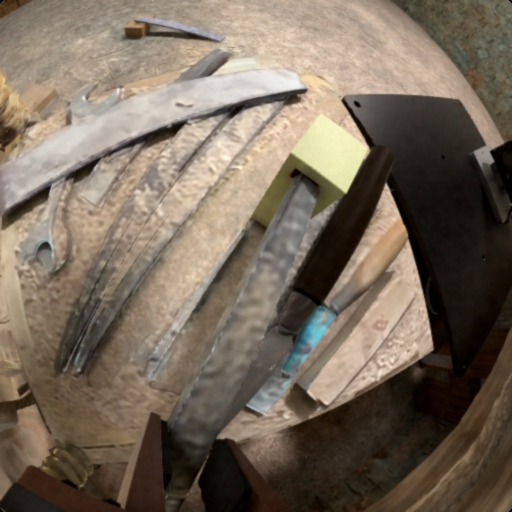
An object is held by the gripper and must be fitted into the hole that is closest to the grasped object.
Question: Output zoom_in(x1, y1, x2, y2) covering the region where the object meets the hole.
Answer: zoom_in(230, 160, 360, 290)
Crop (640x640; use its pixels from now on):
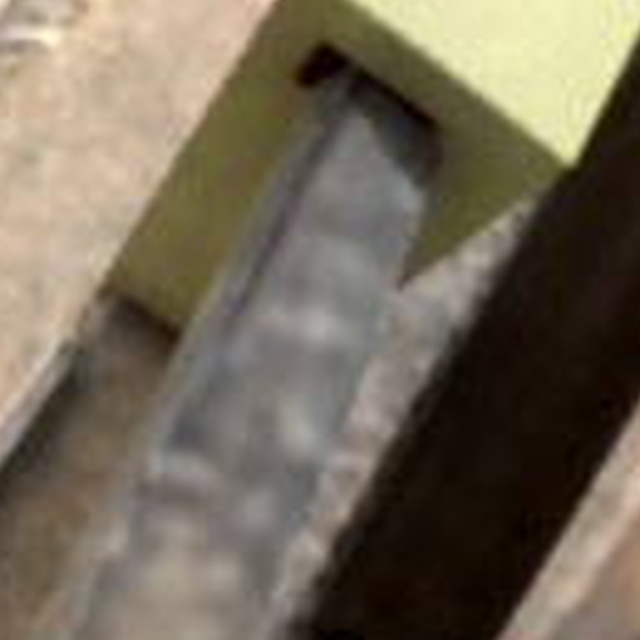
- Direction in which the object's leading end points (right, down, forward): [0.41, -0.86, 0.31]
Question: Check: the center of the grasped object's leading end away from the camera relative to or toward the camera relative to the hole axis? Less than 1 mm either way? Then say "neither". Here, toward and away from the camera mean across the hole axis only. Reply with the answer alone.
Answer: neither
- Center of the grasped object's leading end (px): (380, 114)
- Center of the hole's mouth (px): (368, 103)
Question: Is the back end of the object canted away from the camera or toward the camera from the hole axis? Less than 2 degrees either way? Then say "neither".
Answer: Toward
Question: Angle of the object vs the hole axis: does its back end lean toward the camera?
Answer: Yes
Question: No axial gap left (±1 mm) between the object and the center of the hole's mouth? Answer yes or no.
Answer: Yes
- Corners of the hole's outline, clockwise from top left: (323, 39), (447, 130), (410, 164), (293, 80)
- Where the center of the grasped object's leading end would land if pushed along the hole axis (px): (382, 110)
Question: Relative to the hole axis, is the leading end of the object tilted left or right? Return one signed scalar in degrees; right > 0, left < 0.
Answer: -7
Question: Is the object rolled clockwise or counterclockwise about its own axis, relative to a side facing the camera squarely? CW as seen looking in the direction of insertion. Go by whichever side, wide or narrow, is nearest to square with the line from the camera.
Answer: Clockwise
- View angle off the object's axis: 52 degrees
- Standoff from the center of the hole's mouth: 0.6 mm
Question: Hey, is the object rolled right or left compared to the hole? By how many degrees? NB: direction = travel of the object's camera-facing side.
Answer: Right, 15 degrees
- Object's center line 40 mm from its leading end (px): (238, 439)
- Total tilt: 8 degrees
